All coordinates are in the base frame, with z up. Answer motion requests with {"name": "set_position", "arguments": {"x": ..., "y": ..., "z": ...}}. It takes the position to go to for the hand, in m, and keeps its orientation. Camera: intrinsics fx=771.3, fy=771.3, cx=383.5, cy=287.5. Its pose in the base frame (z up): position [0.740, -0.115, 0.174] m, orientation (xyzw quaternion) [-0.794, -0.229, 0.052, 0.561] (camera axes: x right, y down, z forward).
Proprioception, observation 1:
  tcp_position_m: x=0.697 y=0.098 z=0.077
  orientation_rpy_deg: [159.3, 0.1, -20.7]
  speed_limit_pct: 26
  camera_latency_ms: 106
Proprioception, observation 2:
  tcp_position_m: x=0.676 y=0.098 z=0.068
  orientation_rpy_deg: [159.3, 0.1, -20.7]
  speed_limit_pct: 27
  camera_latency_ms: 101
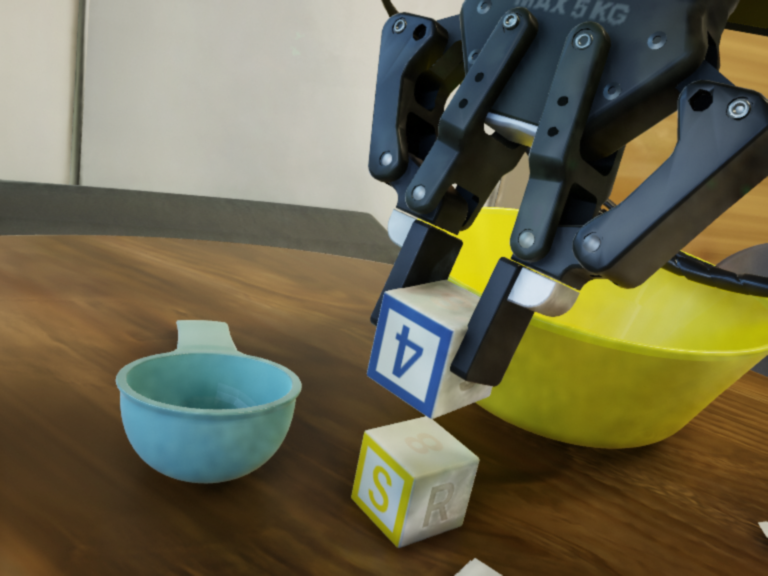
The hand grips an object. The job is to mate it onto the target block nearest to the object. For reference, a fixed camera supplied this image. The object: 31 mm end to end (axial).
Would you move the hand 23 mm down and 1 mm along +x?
{"name": "set_position", "arguments": {"x": 0.677, "y": 0.098, "z": 0.045}}
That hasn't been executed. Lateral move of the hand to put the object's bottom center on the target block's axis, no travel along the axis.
{"name": "set_position", "arguments": {"x": 0.676, "y": 0.105, "z": 0.068}}
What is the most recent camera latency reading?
101 ms
